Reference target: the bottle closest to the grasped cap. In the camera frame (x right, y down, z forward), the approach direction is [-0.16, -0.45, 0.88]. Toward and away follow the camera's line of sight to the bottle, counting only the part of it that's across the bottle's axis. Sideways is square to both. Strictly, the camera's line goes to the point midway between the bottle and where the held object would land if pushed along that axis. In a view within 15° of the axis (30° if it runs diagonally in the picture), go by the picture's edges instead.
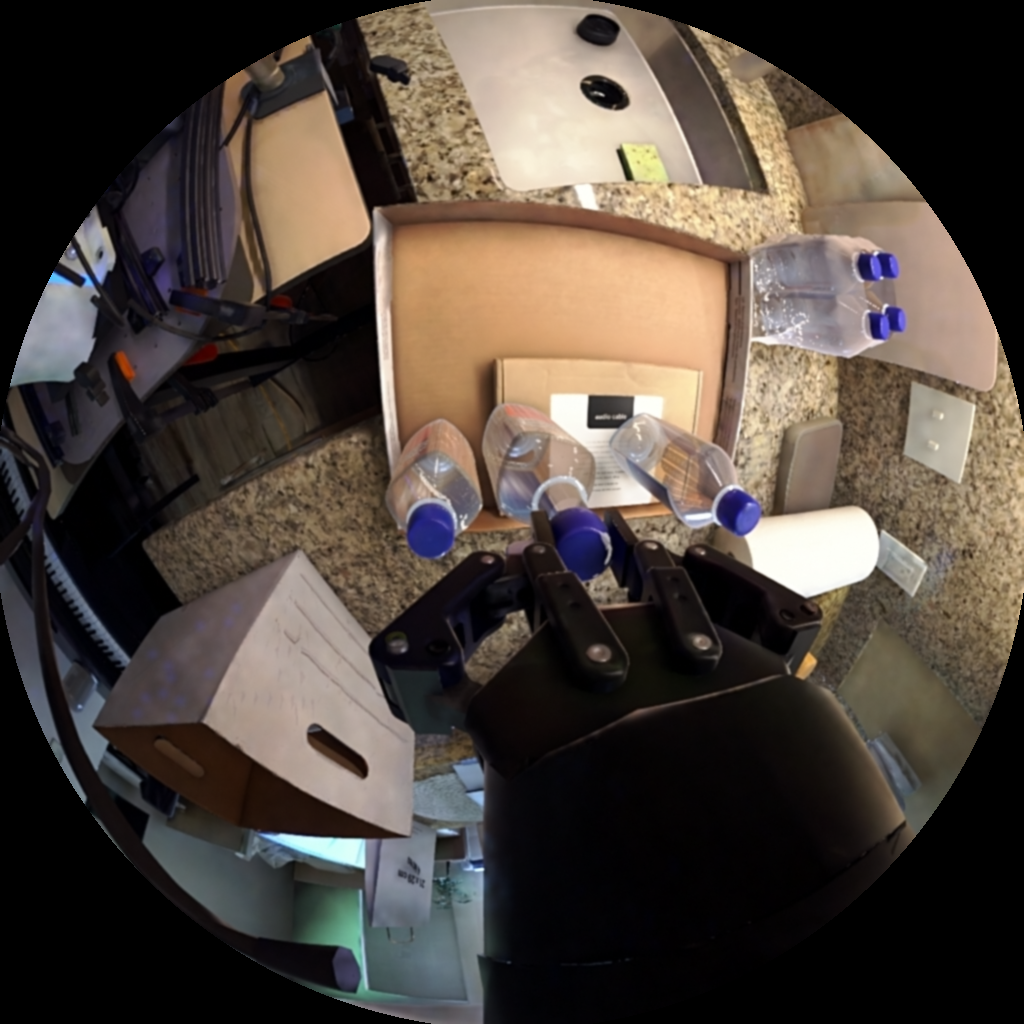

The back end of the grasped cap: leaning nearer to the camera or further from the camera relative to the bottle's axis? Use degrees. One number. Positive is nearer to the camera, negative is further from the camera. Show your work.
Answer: If it were straight, the grasped cap would be seen about 36° from end-on
It's seen about 28° from end-on
Its back end leans 36 - 28 = 8° nearer to the camera, so its leading end points further from the camera
Answer: 8
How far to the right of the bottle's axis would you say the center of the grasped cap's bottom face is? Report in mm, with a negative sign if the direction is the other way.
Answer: -2.6
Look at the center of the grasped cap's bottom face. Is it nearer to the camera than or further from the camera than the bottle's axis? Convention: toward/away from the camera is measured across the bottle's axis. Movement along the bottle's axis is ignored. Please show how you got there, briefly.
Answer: Leading end at (573, 534), bottle at (569, 517)
Gap along the axis ≈ 21.4 mm
Pushed straight on, it lands at (561, 514)
Its miss has a component of 6.8 px nearer to the camera
Scale that way ≈ 1.57 px/mm
Offset = 6.8 / 1.57 = 4.3 mm
Answer: Nearer
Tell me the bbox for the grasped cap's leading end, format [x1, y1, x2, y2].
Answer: [543, 506, 603, 561]
